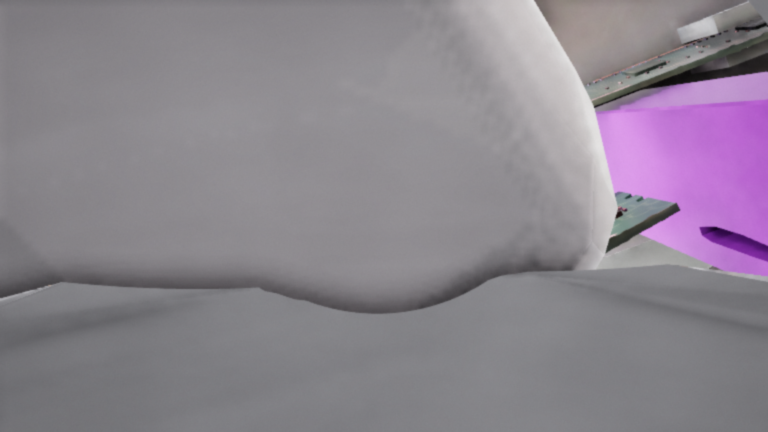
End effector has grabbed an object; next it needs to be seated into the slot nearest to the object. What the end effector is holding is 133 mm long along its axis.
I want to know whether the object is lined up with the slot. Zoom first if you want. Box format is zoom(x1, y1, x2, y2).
zoom(498, 50, 768, 320)
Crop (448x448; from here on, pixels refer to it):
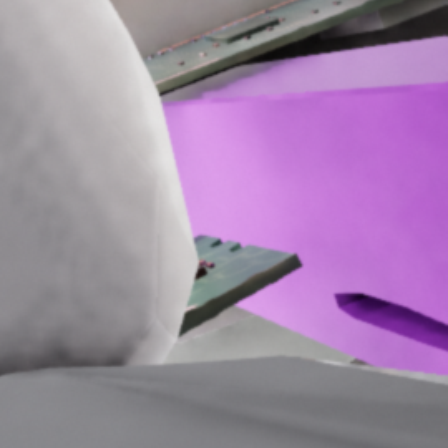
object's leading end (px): (246, 247)
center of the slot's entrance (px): (393, 317)
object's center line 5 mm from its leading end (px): (212, 266)
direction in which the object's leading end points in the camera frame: [0.87, -0.49, -0.03]
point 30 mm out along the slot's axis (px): (162, 403)
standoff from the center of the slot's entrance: 12 mm
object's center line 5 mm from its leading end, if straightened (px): (209, 261)
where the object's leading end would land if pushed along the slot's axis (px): (334, 214)

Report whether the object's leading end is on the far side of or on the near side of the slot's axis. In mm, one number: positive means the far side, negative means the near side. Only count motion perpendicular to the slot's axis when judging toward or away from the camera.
3

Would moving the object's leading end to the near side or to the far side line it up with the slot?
near side

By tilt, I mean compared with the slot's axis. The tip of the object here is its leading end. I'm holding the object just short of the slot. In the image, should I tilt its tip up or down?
Down

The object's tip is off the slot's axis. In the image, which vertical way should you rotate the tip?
Down

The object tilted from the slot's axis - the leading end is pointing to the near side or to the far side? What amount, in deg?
near side, 0.1°
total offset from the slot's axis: 15 mm
